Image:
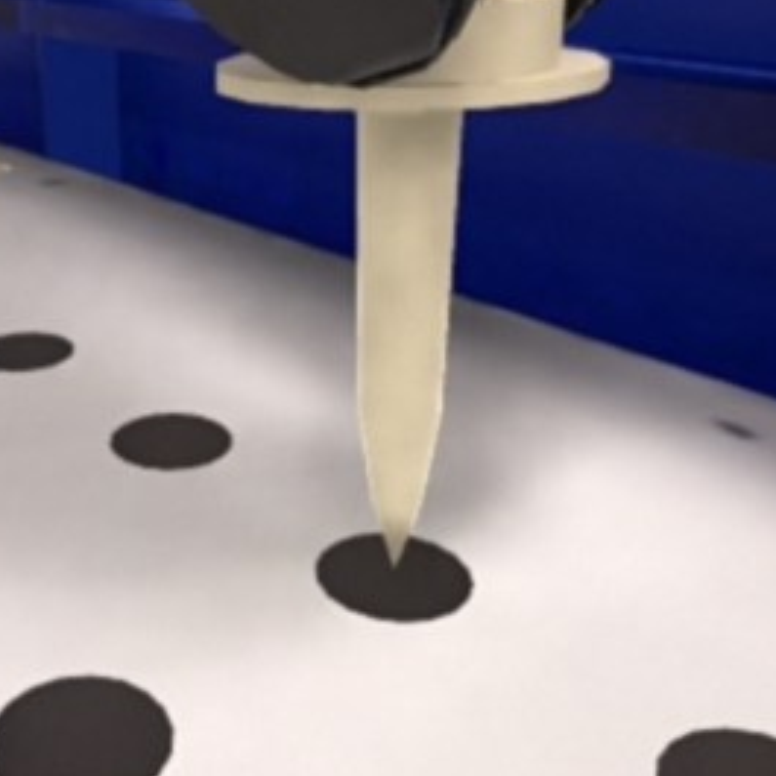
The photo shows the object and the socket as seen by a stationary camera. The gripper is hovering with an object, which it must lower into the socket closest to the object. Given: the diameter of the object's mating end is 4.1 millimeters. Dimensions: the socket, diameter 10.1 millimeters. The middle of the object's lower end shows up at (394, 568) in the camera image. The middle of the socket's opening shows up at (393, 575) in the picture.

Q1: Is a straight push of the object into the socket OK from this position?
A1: Yes. It's lined up and straight, so push it straight in.
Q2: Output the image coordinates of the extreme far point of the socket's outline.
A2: (394, 533)
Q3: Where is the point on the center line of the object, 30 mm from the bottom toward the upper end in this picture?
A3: (408, 122)
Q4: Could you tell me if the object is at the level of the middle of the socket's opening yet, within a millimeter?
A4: Yes
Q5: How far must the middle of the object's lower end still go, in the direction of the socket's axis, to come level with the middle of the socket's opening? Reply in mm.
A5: 0 mm
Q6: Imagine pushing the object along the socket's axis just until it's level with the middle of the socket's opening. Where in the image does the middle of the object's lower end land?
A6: (394, 574)
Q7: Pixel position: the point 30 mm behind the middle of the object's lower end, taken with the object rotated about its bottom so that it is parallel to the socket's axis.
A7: (404, 122)
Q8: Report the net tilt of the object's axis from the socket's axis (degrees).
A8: 0°
